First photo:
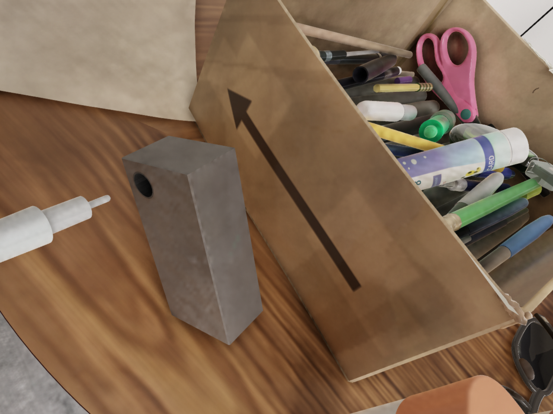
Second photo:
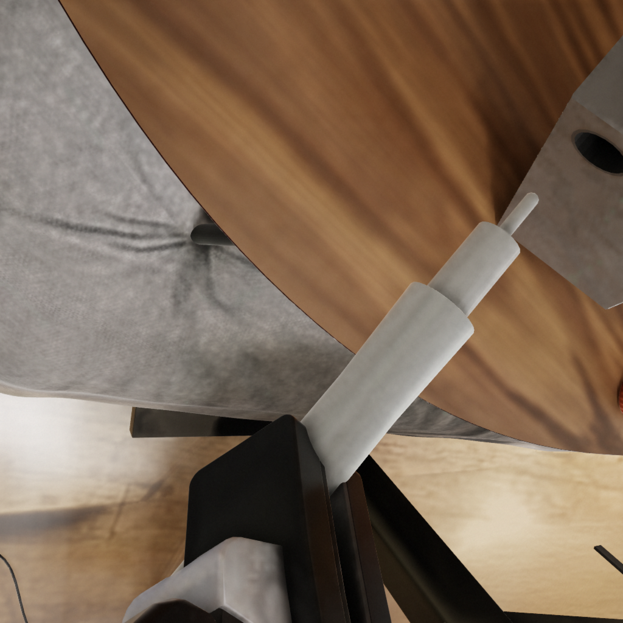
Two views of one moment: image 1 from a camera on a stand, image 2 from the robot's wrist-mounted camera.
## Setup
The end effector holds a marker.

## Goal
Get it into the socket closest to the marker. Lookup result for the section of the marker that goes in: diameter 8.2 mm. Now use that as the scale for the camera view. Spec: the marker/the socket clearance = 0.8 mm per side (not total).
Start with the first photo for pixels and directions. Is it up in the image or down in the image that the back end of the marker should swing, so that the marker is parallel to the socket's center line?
Down
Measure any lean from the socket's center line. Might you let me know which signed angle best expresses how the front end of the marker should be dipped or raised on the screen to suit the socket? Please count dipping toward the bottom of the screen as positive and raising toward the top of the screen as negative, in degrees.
-6°
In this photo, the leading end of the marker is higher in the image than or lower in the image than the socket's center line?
Higher
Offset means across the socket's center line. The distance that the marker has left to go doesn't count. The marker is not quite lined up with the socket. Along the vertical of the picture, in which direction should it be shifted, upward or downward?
Downward
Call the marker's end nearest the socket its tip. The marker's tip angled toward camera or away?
away
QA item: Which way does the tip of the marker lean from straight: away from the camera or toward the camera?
The tip leans 4° away from the camera.
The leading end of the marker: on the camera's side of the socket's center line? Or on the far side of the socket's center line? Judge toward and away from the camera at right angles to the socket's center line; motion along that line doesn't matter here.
Far side
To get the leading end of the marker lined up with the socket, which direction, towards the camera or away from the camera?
Towards
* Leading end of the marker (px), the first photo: (109,197)
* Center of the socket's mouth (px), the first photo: (143,185)
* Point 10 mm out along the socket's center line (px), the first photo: (121,197)
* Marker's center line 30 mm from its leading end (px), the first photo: (25,230)
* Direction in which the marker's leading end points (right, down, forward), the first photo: [0.58, -0.36, 0.73]
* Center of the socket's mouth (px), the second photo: (600,153)
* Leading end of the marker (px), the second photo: (535,194)
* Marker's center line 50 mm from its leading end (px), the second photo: (344,425)
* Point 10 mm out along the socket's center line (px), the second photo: (561,198)
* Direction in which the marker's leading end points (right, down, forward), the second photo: [0.65, -0.75, 0.13]
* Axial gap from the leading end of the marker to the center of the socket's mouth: 12.2 mm
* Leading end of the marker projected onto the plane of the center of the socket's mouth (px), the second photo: (582,139)
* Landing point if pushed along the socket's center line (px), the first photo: (136,182)
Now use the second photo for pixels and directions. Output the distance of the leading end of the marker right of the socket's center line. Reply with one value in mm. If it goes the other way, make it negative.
-3.7
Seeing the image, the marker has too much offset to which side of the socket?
The left
